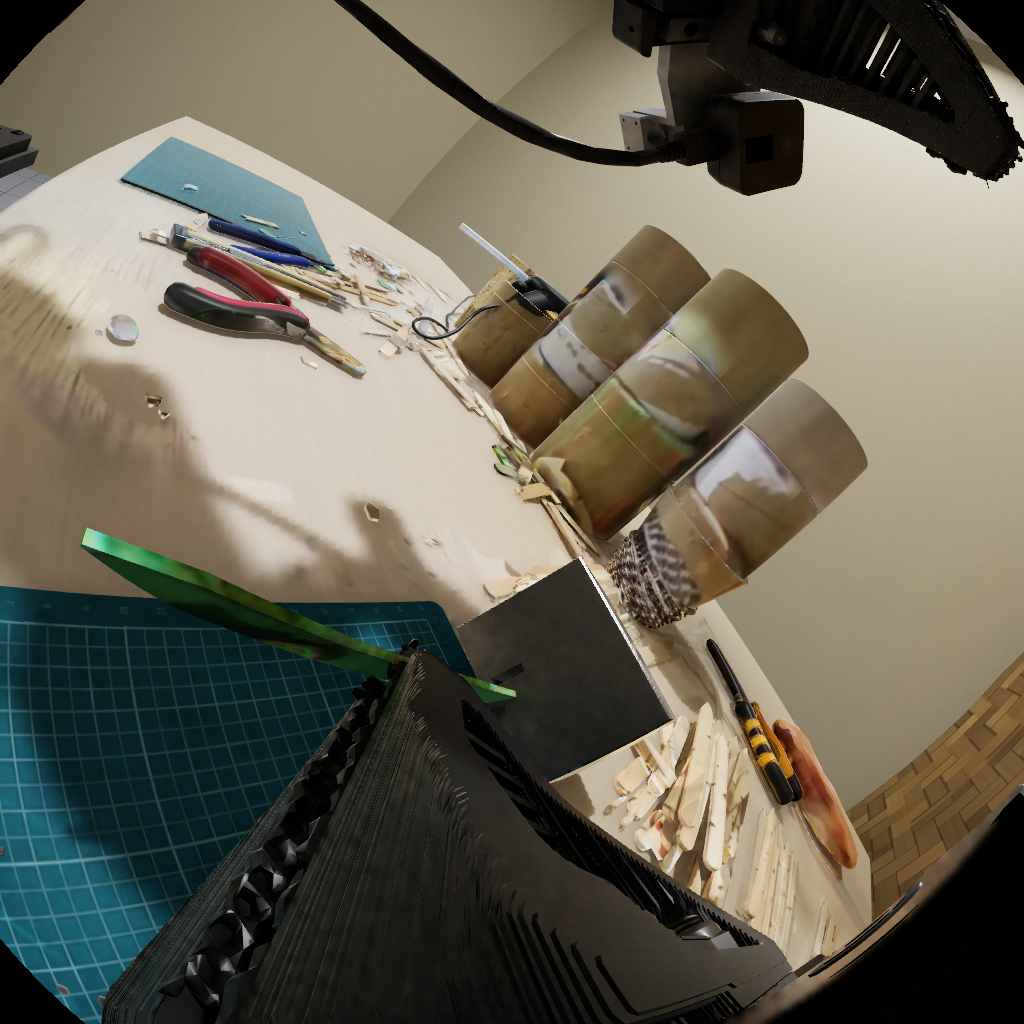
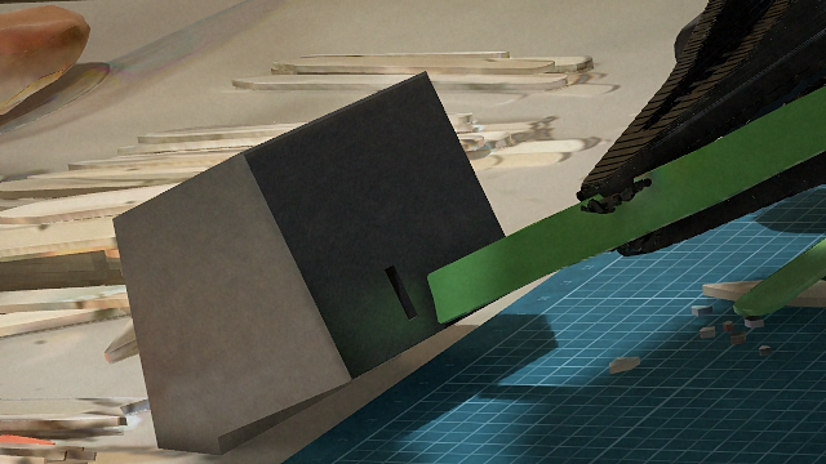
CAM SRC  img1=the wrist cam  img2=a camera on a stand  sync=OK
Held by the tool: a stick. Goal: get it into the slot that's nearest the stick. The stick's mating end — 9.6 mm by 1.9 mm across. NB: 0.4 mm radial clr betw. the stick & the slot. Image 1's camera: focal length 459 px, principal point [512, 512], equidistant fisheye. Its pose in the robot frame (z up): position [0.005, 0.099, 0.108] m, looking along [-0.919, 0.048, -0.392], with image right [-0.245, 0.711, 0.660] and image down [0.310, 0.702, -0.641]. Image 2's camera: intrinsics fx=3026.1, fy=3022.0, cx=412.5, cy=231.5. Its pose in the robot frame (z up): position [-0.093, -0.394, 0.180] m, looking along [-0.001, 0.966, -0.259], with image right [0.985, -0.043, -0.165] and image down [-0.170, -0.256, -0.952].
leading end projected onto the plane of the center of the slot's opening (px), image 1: [503, 697]

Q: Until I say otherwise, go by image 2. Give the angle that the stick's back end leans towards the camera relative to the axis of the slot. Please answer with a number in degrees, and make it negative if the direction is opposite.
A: 1
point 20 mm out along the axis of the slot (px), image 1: [478, 665]
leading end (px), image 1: [501, 697]

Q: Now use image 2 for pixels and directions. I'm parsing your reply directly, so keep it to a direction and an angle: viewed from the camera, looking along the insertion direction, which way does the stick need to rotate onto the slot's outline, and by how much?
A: counterclockwise 15°

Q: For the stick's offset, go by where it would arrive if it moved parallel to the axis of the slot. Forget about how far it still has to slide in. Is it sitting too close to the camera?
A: No

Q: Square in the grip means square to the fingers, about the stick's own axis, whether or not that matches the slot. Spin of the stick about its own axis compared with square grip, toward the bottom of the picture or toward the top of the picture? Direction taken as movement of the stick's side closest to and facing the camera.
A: up

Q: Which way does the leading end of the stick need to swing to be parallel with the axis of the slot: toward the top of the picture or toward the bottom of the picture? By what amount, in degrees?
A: up, 1°

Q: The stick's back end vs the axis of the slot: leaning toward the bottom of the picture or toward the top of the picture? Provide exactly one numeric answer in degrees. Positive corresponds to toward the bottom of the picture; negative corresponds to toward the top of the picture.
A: -1
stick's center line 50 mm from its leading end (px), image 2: [626, 210]
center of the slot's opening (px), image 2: [401, 292]
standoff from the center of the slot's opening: 1.6 mm
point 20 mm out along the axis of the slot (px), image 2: [476, 259]
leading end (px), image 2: [435, 299]
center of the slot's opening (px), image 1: [507, 674]
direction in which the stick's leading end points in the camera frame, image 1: [0.35, 0.45, 0.82]
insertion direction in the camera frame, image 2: [-0.67, 0.31, 0.68]
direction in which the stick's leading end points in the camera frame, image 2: [-0.65, 0.32, 0.68]
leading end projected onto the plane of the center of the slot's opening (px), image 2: [429, 302]
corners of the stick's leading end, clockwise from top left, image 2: [424, 275], [431, 275], [445, 323], [438, 324]
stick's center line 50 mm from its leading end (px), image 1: [404, 671]

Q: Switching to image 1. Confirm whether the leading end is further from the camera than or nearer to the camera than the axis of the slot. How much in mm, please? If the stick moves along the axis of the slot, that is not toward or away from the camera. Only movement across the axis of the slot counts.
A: nearer, 0.6 mm

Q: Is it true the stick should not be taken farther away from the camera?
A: No
